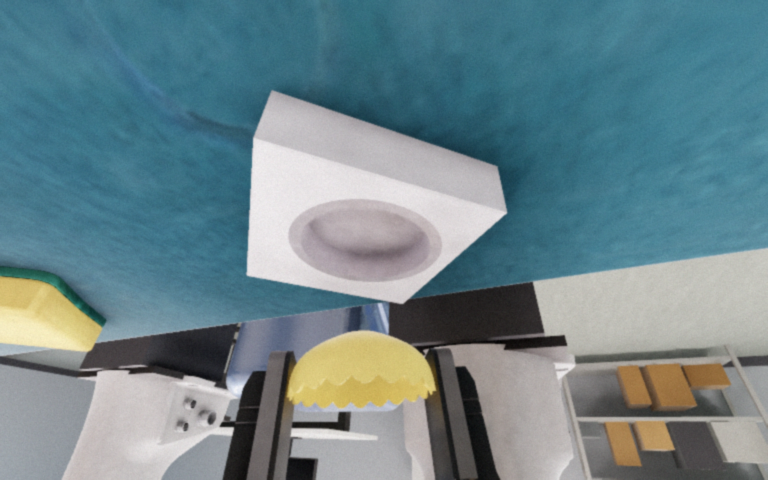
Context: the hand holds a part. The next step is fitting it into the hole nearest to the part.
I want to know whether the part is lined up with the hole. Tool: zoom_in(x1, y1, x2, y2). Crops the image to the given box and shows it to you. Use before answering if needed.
zoom_in(210, 120, 540, 450)
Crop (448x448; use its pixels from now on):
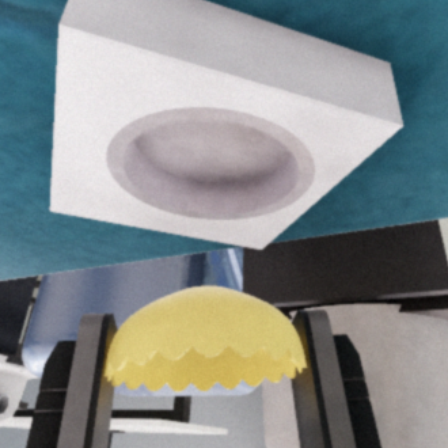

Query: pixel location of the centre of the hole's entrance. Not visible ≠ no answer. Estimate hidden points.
(211, 174)

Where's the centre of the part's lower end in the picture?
(204, 295)

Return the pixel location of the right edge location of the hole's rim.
(298, 181)

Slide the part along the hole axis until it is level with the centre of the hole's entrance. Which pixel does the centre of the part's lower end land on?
(212, 195)

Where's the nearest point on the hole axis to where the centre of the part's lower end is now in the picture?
(202, 280)

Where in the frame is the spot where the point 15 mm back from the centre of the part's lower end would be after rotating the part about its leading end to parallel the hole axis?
(200, 356)

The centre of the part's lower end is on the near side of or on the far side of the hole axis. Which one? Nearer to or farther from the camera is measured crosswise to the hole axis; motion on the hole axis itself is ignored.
far side

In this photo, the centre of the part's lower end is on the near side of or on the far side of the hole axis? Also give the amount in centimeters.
1.22 cm to the far side

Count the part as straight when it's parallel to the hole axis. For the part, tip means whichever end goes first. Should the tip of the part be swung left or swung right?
It should be swung right.

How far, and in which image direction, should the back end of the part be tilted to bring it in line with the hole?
6° to the left

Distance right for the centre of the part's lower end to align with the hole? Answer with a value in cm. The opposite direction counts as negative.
-0.08

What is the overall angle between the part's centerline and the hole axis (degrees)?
6
